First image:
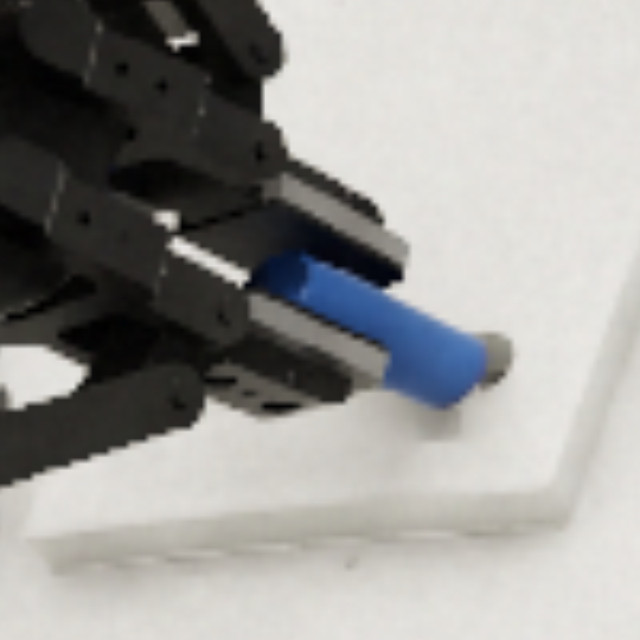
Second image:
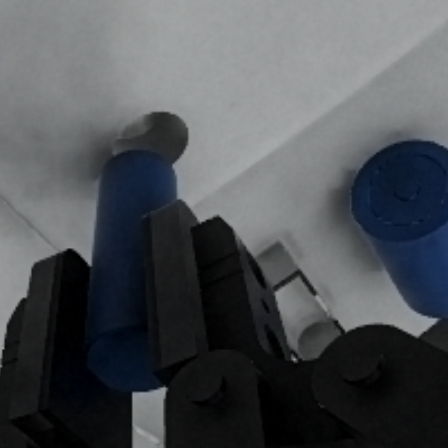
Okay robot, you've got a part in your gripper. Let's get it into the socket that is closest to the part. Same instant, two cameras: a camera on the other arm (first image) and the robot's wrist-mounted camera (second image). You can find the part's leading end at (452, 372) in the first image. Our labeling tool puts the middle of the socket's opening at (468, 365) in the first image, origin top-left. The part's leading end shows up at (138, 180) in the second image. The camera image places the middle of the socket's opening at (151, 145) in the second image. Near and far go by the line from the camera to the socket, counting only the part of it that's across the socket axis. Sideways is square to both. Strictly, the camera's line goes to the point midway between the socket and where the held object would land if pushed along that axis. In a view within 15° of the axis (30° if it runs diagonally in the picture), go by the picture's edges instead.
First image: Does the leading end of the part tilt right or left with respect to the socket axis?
Right
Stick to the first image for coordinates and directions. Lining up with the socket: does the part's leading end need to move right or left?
Right
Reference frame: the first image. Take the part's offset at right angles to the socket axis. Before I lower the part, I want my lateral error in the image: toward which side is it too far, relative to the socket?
The left.
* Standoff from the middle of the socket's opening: 6 mm
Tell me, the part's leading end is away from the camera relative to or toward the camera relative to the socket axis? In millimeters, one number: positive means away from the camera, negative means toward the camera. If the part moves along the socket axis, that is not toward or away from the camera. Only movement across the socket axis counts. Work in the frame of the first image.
-5
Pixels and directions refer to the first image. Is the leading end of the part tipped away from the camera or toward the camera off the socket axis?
Away
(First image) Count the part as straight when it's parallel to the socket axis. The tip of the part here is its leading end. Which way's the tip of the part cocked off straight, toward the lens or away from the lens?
Away
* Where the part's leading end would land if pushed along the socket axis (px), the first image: (462, 389)
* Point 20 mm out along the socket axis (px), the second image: (188, 205)
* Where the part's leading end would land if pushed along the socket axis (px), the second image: (128, 163)
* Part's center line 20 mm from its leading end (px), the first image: (383, 339)
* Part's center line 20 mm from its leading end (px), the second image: (137, 241)
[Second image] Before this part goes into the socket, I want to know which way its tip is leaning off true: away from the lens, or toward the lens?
Away from the lens
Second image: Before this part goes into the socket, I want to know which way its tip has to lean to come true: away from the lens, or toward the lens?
Toward the lens
